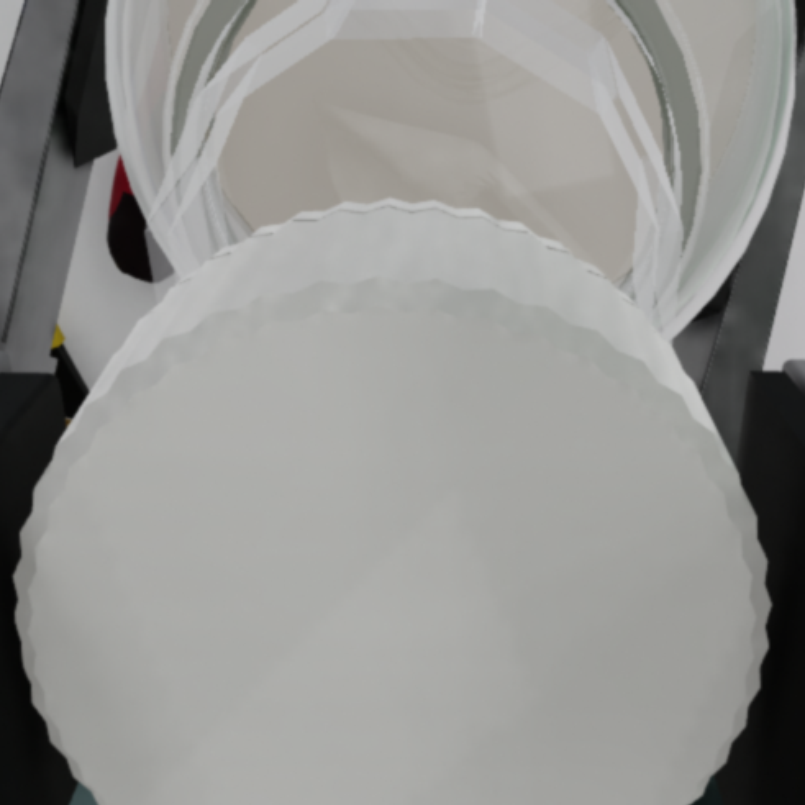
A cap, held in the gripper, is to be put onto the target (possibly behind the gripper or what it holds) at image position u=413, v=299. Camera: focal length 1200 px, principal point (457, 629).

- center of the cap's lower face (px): (402, 510)
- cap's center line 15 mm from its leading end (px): (396, 629)
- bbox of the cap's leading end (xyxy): [97, 195, 702, 753]
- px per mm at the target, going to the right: 16.3
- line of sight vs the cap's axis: 25°
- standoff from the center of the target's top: 6 mm
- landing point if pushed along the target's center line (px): (409, 462)
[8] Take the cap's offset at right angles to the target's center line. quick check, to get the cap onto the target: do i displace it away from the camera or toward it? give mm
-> toward the camera, 11 mm
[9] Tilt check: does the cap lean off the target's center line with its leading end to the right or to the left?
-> left
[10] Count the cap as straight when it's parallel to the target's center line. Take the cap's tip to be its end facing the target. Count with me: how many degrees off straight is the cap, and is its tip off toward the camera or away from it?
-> 8 degrees, away from the camera.
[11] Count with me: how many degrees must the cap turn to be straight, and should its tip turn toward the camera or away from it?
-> 8 degrees, toward the camera.
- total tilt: 8°
